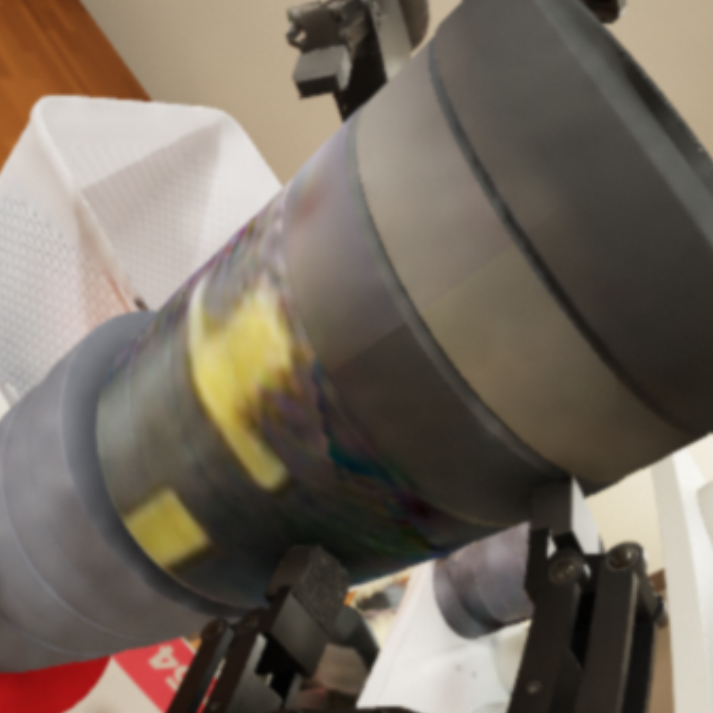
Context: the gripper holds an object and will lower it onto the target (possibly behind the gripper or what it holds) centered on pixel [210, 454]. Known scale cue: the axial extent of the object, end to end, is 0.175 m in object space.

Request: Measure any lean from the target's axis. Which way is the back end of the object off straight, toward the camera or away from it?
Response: Toward the camera, by 10°.
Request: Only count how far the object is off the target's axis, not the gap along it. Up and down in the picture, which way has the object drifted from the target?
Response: Down
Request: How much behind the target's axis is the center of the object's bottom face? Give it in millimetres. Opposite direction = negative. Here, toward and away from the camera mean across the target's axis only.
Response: -1.7
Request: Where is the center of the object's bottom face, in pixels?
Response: (243, 453)
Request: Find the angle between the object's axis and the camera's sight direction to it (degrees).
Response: 40°
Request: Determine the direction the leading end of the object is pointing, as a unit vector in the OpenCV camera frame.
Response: [-0.58, 0.56, 0.59]
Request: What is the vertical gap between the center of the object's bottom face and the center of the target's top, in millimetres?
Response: 15.5 mm
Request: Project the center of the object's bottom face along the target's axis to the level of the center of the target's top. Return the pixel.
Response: (215, 468)
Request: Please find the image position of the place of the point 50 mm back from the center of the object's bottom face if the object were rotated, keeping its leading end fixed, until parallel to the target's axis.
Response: (347, 391)
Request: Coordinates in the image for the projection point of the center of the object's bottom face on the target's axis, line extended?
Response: (237, 438)
